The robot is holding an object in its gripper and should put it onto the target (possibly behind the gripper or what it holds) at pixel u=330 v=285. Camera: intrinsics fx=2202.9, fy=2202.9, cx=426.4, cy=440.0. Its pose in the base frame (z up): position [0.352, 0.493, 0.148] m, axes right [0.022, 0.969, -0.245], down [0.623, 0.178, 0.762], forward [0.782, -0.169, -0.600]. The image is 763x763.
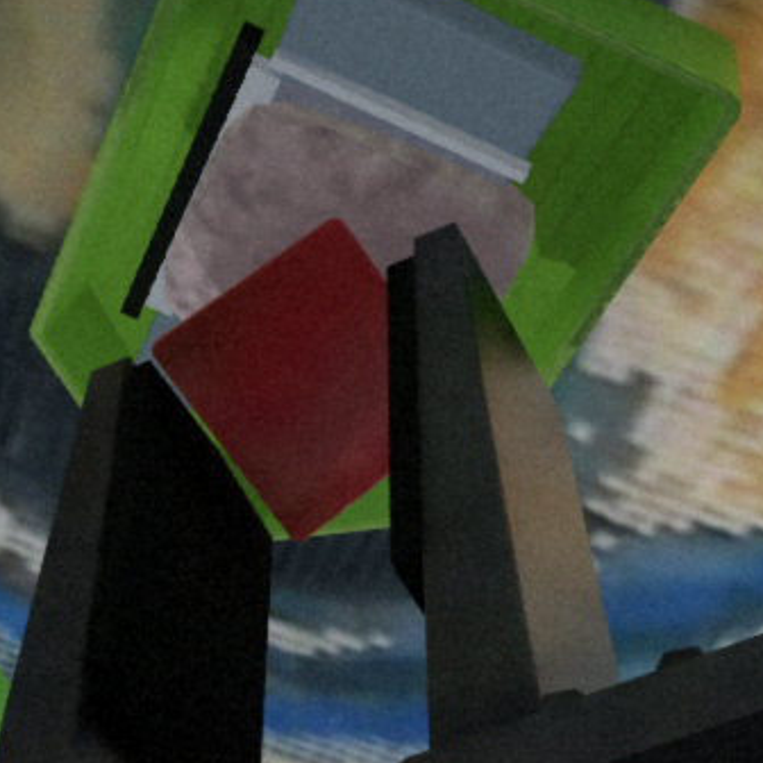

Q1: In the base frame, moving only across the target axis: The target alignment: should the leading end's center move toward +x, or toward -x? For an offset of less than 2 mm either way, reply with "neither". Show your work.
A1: Move to the right ≈ -2.1 mm, along [0.28, 0.96, 0.00]
Move further from the camera ≈ 0.2 mm, along [0.96, -0.28, 0.00]
x: -2.1 × 0.28 + 0.2 × 0.96 = -0.4 mm
Final answer: neither

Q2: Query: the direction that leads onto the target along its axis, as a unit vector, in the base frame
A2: [0.00, 0.00, -1.00]

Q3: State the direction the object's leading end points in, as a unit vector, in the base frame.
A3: [0.46, -0.12, -0.88]

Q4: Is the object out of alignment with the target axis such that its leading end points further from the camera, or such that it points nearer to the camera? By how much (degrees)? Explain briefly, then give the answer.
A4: If it were straight, the object would be seen about 53° from end-on
It's seen about 24° from end-on
Its rear end leans 53 - 24 = 29° nearer to the camera, so its leading end points further from the camera
Final answer: further, 29°

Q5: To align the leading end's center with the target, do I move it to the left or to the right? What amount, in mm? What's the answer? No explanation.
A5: left, 2.1 mm

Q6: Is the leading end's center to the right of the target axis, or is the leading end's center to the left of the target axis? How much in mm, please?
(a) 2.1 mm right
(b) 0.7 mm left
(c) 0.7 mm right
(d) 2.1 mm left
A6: a

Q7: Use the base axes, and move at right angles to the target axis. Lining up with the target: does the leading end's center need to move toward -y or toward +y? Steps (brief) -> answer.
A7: Move to the right ≈ -2.1 mm, along [0.28, 0.96, 0.00]
Move further from the camera ≈ 0.2 mm, along [0.96, -0.28, 0.00]
y: -2.1 × 0.96 + 0.2 × -0.28 = -2.1 mm
Final answer: -y

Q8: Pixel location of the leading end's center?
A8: (318,380)

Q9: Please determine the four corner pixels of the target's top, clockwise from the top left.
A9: (244,118), (526,248), (404,431), (152,319)

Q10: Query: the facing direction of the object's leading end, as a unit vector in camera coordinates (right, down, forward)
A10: [0.10, -0.40, 0.91]

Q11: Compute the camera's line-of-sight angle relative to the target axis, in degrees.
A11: 50°

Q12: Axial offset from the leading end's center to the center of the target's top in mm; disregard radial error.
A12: 11.4 mm

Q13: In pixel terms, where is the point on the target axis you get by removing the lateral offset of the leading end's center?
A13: (296,373)

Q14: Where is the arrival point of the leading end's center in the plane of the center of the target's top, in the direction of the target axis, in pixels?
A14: (350,292)

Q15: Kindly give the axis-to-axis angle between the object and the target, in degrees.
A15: 29°
